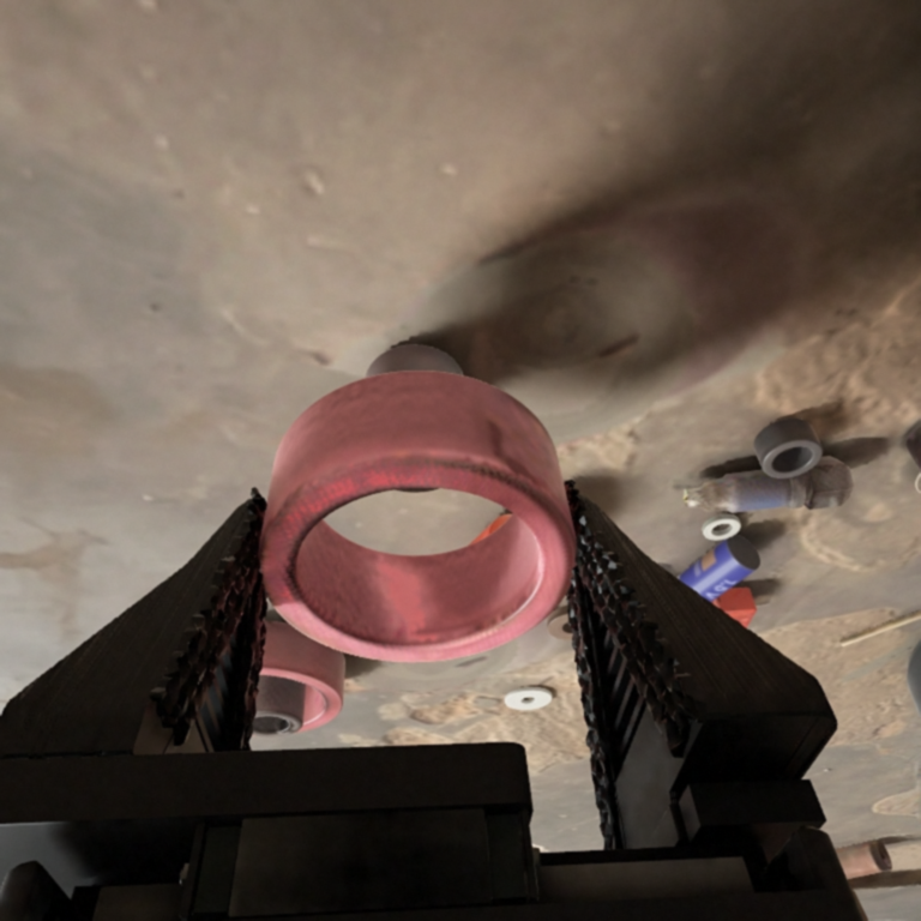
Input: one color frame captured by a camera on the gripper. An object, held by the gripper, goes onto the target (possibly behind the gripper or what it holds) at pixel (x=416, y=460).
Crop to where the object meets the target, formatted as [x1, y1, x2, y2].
[200, 250, 590, 640]
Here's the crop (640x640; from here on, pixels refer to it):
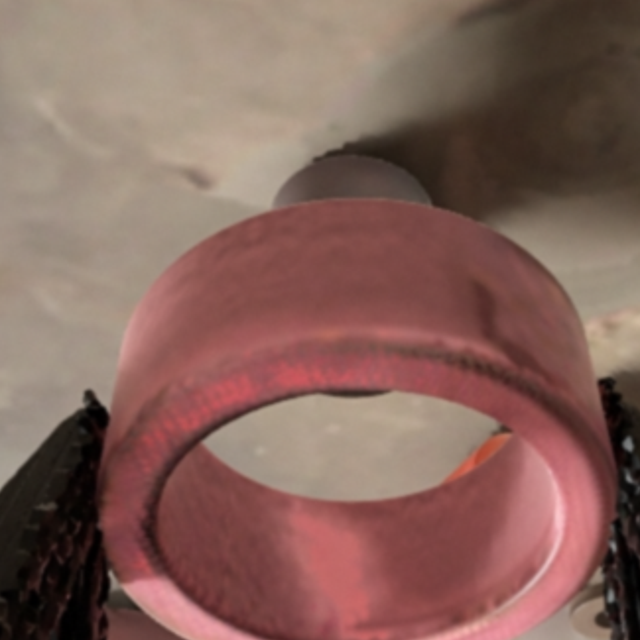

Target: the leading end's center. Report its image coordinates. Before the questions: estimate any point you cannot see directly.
(357, 383)

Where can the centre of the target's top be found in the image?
(354, 345)

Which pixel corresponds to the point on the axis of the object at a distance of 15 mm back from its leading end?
(359, 457)

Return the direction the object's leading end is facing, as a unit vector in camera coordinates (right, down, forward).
[-0.06, -0.68, 0.73]

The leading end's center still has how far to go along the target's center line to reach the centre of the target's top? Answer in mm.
7.7 mm

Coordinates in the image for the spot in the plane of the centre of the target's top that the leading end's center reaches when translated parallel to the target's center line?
(356, 345)

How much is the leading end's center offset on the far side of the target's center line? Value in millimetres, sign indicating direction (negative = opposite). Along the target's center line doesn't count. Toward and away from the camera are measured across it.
0.0

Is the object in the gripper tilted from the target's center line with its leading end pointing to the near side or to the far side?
Far side

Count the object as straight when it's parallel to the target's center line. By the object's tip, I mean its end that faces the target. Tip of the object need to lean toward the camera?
Yes

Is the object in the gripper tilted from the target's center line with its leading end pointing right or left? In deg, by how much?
0°
